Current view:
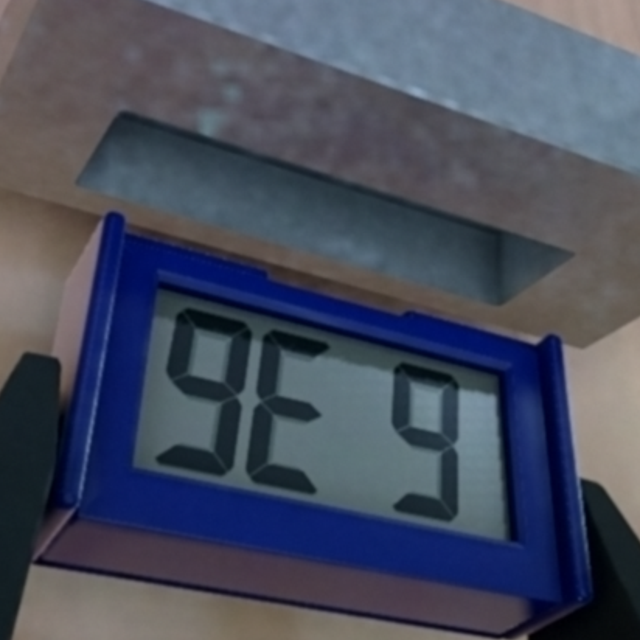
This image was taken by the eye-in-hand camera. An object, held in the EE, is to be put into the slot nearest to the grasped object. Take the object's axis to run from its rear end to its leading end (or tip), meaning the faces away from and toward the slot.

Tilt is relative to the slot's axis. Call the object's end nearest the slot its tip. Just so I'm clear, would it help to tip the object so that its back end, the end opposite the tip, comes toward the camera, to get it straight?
No
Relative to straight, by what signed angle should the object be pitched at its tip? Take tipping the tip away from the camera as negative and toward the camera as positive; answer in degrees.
+6°
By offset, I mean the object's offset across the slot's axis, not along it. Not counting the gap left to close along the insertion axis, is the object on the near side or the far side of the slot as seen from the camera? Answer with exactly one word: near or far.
far
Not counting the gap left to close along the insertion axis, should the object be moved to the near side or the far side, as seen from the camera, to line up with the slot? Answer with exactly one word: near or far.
near
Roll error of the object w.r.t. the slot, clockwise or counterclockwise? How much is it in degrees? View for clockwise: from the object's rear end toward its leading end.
1 deg counterclockwise
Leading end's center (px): (324, 308)
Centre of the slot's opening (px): (333, 220)
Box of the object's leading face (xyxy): [65, 205, 564, 389]
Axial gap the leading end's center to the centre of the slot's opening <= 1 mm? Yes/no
No
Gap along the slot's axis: 11.8 mm
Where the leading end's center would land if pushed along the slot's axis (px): (330, 226)
